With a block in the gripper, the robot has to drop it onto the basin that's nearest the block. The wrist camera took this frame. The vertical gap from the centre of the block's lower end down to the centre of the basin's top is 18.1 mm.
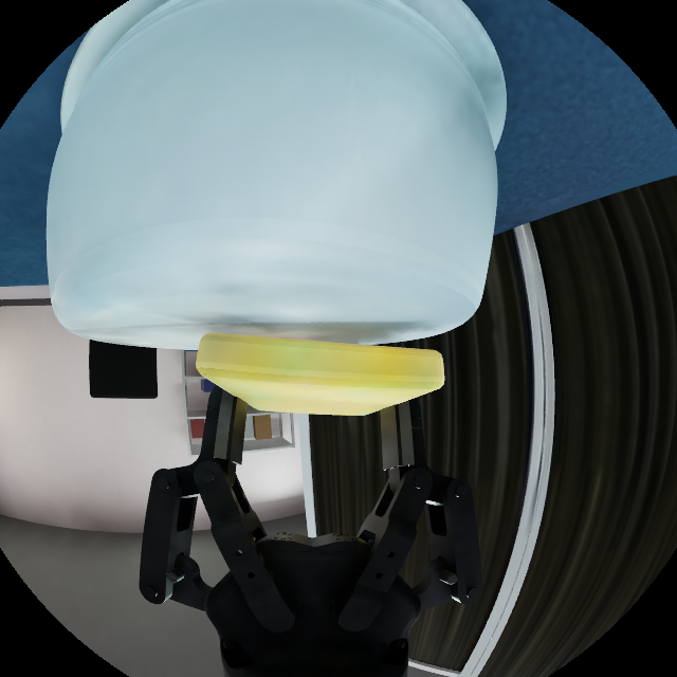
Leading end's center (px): [317, 378]
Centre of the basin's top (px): [265, 340]
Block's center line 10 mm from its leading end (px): [316, 400]
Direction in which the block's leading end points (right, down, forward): [0.02, -0.94, 0.35]
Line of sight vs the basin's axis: 85°
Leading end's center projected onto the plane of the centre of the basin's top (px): [315, 337]
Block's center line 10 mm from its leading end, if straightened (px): [318, 400]

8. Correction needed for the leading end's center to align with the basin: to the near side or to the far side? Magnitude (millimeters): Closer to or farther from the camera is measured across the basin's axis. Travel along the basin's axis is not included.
Can't tell exactly from this view: somewhere between 7.0 mm to the near side and 9.0 mm to the far side. A closer look or another angle would help.

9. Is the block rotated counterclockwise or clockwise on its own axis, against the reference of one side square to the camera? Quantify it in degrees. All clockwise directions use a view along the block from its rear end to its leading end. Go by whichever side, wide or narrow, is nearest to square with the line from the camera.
3° clockwise

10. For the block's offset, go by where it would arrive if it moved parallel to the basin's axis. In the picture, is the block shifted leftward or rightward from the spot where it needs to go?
It's shifted rightward.

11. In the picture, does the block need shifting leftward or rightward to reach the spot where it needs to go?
It needs shifting leftward.

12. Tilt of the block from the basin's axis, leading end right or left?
Right

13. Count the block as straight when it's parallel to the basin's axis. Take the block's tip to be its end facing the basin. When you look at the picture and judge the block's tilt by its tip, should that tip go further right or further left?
The tip should go further left.

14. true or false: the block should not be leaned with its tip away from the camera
true

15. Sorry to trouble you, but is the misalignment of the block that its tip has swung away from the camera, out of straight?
Yes
